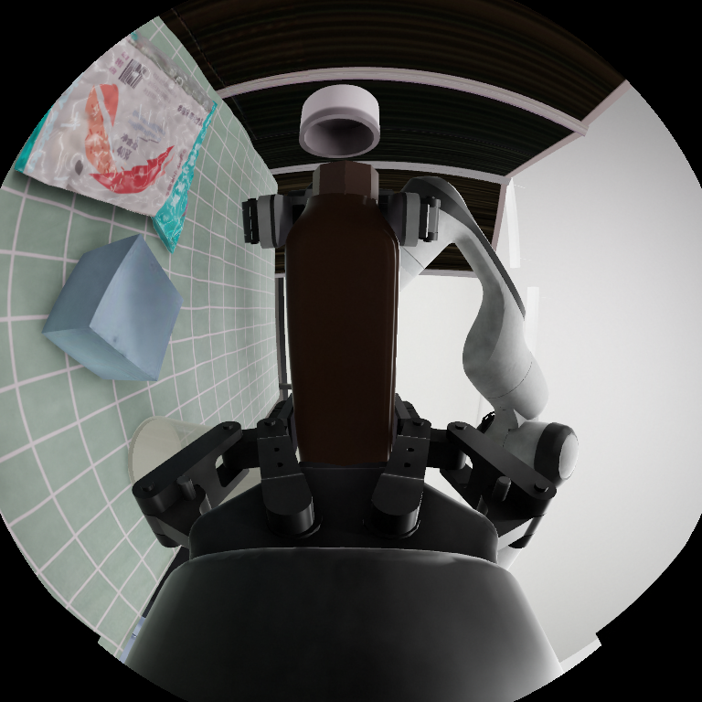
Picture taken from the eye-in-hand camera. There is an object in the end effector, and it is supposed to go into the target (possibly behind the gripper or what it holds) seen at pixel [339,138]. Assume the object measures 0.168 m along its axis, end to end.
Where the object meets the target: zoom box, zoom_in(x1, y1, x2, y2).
zoom_in(140, 60, 500, 420)
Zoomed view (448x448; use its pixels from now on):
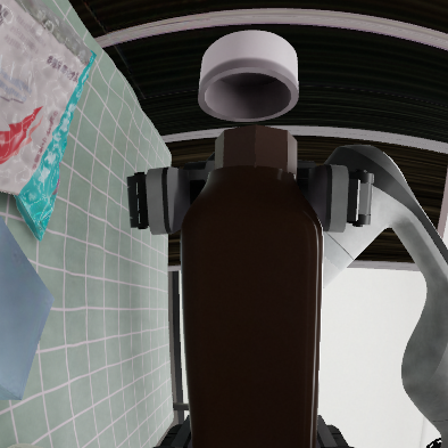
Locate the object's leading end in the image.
(256, 139)
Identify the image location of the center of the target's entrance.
(247, 97)
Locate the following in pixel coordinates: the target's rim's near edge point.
(247, 72)
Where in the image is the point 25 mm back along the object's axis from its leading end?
(255, 201)
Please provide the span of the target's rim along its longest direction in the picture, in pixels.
87
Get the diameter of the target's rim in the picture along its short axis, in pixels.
45
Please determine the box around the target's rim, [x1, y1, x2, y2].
[204, 72, 291, 118]
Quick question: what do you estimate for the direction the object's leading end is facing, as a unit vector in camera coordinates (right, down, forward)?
[0.01, -0.95, -0.30]
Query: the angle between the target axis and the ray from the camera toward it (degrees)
54
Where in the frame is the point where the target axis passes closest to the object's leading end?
(247, 130)
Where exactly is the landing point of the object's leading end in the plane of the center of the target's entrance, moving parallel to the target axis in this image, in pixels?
(256, 107)
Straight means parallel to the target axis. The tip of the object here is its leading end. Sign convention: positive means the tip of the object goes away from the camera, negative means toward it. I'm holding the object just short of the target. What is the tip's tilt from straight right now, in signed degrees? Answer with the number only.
-7
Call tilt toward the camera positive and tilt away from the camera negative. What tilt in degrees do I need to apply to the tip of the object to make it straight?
-7°
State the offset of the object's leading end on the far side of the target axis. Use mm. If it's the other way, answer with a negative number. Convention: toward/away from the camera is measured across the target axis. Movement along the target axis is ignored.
7.2
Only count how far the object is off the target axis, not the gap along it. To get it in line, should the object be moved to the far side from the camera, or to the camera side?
To the camera side, 7.2 mm.
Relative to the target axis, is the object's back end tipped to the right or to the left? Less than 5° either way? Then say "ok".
ok
